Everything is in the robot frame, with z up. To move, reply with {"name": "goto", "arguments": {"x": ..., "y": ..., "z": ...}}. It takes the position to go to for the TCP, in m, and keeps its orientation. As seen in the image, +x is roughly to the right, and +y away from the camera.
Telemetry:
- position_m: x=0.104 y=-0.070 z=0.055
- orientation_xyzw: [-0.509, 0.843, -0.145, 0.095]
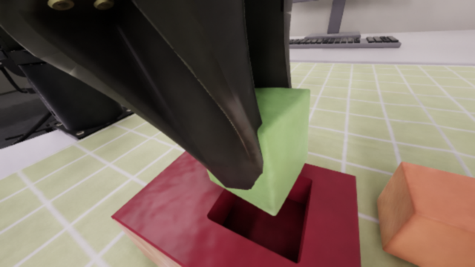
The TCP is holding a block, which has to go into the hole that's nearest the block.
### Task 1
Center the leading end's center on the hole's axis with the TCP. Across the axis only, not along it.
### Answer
{"name": "goto", "arguments": {"x": 0.105, "y": -0.080, "z": 0.055}}
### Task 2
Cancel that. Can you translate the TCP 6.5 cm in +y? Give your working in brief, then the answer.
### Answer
Now at x=0.104 y=-0.070 z=0.055
Move by x=0.000 y=0.065 z=0.000
x: 0.104 + 0.000 = 0.104
y: -0.070 + 0.065 = -0.005
z: 0.055 + 0.000 = 0.055
Answer: {"name": "goto", "arguments": {"x": 0.104, "y": -0.005, "z": 0.055}}
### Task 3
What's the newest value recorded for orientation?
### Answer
[-0.509, 0.843, -0.145, 0.095]
